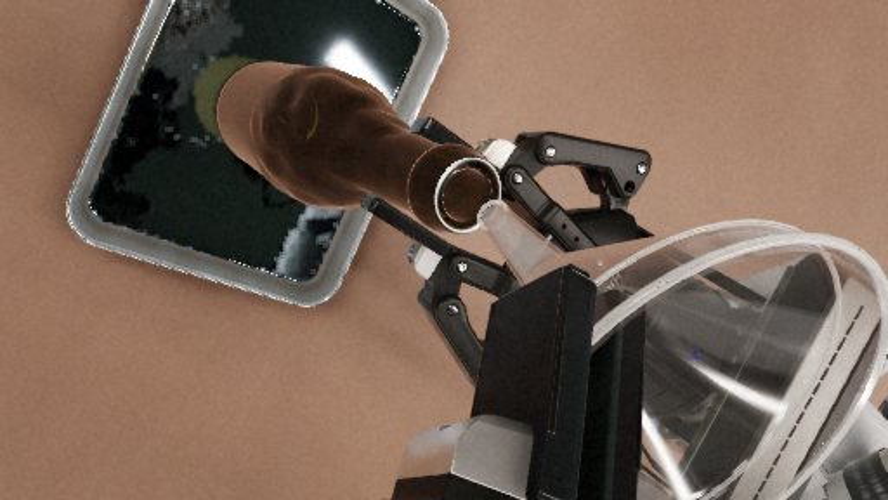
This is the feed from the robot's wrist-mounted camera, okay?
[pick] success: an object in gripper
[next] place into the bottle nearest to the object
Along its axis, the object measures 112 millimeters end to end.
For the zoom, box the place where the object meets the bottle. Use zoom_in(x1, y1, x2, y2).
zoom_in(420, 130, 620, 330)
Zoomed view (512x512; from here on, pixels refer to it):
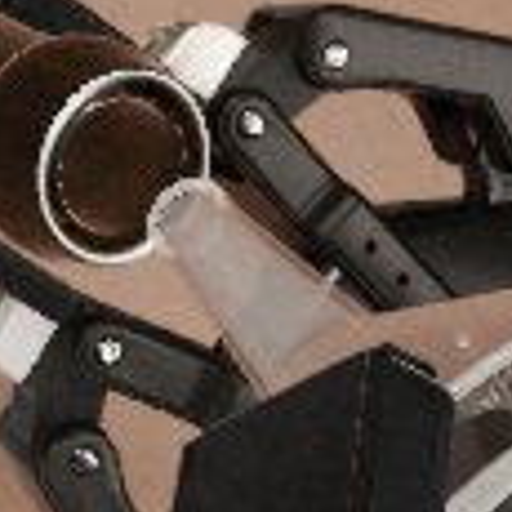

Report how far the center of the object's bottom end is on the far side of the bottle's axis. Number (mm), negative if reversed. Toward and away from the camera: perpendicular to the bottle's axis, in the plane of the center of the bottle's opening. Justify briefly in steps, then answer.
Leading end at [185, 216], bottle at [124, 168]
Gap along the axis ≈ 2.7 mm
Pushed straight in, it lands at [175, 212]
Its miss has a component of 63.4 px further from the camera
Scale that way ≈ 5.85 px/mm
Offset = 63.4 / 5.85 = 10.8 mm
=> 10.8

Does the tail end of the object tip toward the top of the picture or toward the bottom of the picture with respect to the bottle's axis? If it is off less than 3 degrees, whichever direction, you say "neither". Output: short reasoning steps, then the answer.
Leading end at [185, 216]
50 mm back along its center line: [360, 406]
If it were straight, that would be at [424, 321]
The difference has a component of 103.0 px toward the bottom of the picture
At about 8.76 px/mm, that's 103.0 / 8.76 = 11.8 mm
Its tail end leans asin(11.8 / 50) = 14° that way, so its leading end points toward the top of the picture
=> down

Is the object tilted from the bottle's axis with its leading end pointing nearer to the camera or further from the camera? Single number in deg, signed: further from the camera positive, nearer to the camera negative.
3

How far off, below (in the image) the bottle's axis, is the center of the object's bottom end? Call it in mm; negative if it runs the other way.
2.8

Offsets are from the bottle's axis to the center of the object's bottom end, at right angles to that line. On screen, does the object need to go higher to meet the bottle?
Yes
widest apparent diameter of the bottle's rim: 146 px
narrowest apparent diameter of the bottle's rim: 120 px
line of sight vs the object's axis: 36 degrees
